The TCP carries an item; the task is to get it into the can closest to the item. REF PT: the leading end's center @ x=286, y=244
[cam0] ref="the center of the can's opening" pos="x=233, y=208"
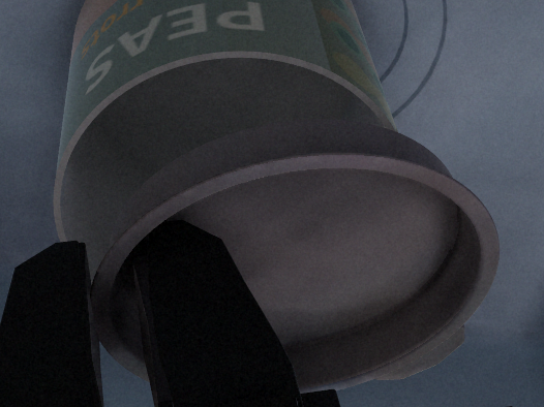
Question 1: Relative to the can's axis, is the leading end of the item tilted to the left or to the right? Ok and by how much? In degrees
left, 3°
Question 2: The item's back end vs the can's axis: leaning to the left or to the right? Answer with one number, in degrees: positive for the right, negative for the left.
+3
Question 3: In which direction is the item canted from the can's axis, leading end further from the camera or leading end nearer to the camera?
nearer
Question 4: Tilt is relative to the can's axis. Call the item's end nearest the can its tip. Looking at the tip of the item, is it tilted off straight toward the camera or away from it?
Toward
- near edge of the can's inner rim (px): x=211, y=58
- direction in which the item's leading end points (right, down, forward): [-0.15, -0.72, 0.67]
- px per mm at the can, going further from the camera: 4.5
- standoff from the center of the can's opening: 0.0116 m
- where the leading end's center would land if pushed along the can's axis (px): x=280, y=202
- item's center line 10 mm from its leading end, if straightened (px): x=293, y=283
